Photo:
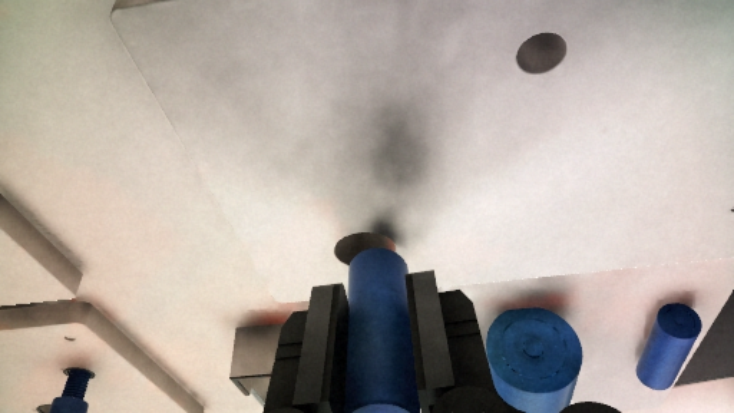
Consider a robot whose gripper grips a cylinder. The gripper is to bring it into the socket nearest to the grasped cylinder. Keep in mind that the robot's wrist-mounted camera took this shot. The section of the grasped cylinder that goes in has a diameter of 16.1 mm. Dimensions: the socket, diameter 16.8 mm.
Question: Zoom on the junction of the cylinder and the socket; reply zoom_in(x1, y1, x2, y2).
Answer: zoom_in(260, 133, 540, 413)
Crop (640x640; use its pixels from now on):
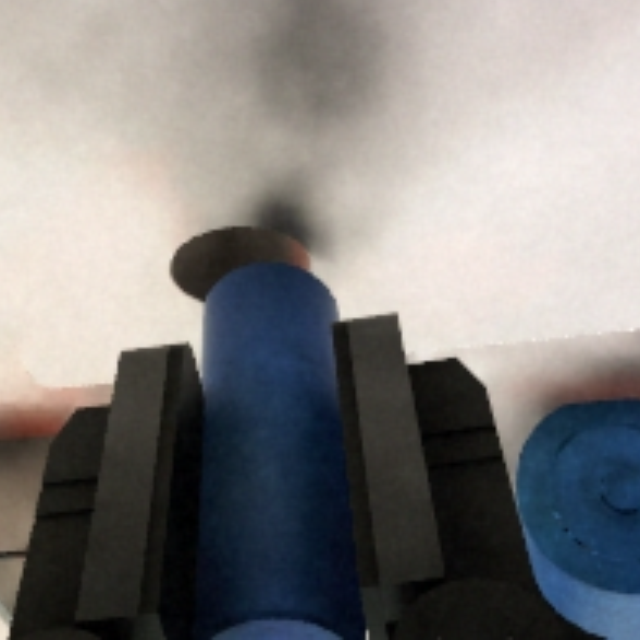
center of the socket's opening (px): [240, 269]
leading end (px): [271, 314]
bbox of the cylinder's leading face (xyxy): [203, 259, 338, 365]
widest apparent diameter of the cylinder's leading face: 136 px
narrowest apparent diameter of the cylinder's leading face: 105 px
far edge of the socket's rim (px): [242, 307]
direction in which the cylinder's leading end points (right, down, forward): [0.01, -0.54, 0.84]
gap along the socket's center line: 6 mm
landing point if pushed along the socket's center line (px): [269, 271]

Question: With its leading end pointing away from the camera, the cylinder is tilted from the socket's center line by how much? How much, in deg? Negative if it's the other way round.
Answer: 19

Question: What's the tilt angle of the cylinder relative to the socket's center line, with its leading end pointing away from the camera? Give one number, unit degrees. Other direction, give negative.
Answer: 19

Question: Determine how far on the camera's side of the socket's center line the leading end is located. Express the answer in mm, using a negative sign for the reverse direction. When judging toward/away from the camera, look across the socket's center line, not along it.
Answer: -1
